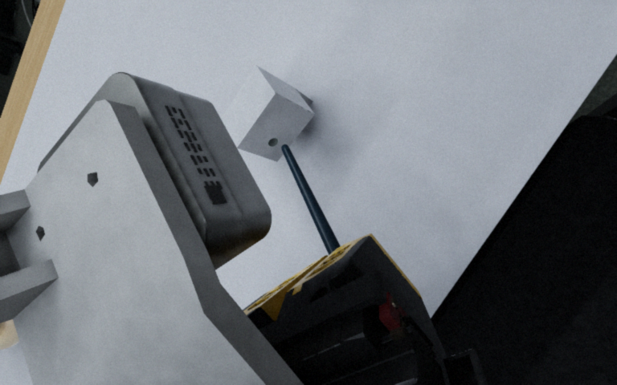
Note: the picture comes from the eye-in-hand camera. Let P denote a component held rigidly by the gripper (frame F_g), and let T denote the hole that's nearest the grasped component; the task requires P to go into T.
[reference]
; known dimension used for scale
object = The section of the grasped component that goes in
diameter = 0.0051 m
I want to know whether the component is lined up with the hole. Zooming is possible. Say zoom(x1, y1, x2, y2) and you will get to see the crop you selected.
zoom(240, 110, 340, 210)
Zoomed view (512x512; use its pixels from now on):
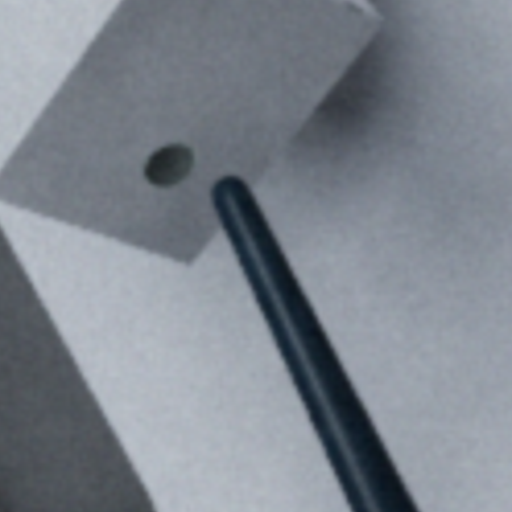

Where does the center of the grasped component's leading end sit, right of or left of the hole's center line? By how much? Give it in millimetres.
Right, 4 mm

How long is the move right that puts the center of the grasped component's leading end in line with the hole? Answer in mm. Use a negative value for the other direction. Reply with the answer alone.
-4

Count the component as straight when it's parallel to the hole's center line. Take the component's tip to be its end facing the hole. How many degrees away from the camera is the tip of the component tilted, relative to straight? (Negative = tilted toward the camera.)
-14°

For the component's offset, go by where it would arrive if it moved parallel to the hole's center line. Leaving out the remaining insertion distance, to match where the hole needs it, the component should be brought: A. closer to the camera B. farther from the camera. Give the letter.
B

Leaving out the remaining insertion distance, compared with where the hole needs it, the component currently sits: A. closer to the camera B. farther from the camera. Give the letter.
A
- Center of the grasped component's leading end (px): (224, 181)
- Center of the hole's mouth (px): (169, 165)
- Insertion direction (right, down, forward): [-0.43, -0.70, 0.57]
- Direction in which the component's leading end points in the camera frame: [-0.41, -0.84, 0.36]
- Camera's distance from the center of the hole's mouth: 19.9 cm
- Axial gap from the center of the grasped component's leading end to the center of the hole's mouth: 9 mm
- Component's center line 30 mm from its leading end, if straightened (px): (335, 360)
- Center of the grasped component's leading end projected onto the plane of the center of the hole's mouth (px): (193, 132)
